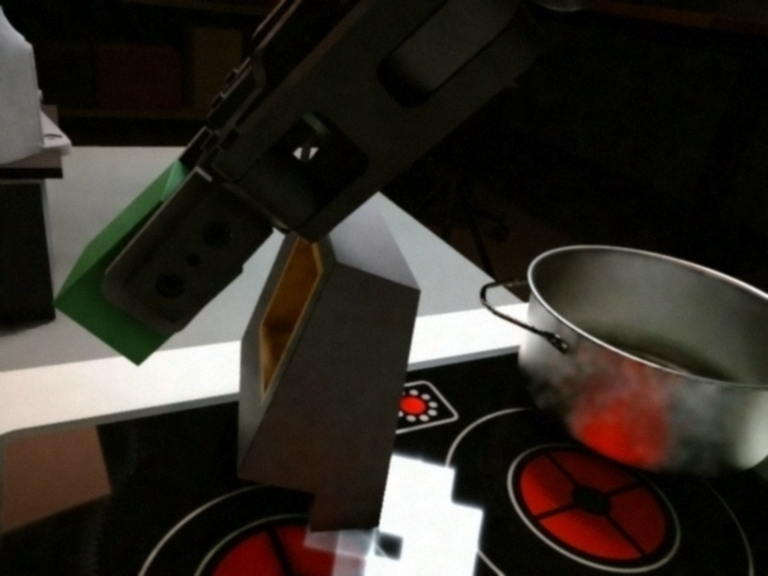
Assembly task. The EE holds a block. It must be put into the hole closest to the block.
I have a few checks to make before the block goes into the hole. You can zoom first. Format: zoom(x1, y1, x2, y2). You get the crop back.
zoom(100, 200, 470, 570)
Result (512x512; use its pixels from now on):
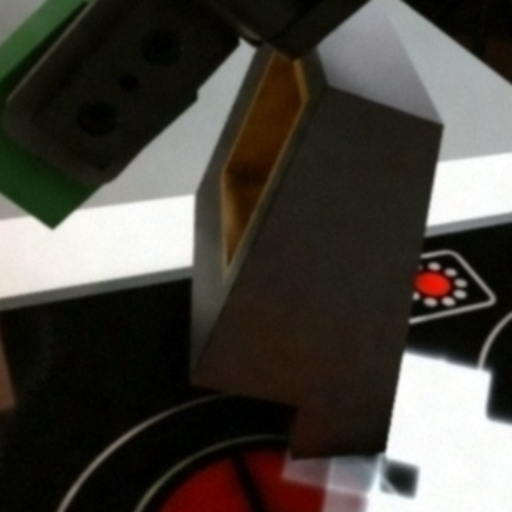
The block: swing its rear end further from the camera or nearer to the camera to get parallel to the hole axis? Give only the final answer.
further
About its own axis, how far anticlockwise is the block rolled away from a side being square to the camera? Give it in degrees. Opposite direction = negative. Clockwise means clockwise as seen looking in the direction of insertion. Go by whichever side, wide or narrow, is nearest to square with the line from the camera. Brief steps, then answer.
Across its leading end, its midline runs from (66, 182) to (199, 61)
Square to the camera, that would run from (66, 195) to (194, 52)
So it's rolled about 22° clockwise
Answer: -22
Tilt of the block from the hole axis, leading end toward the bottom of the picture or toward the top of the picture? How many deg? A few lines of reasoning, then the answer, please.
Leading end at (131, 122)
20 mm back along its center line: (51, 56)
If it were straight, that would be at (29, 91)
The difference has a component of 39.8 px toward the top of the picture
At about 5.2 px/mm, that's 39.8 / 5.2 = 7.7 mm
Its rear end leans asin(7.7 / 20) = 23° that way, so its leading end points toward the bottom of the picture
Answer: 23° down
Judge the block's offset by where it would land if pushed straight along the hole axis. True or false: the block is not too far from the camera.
True
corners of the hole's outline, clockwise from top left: (285, 28), (301, 103), (227, 268), (224, 172)
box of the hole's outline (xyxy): [224, 28, 301, 268]
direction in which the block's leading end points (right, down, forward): [0.63, 0.63, 0.45]
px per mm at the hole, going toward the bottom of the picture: 4.5
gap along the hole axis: 27.5 mm
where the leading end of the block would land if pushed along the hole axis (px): (260, 161)
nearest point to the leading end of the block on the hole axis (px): (135, 104)
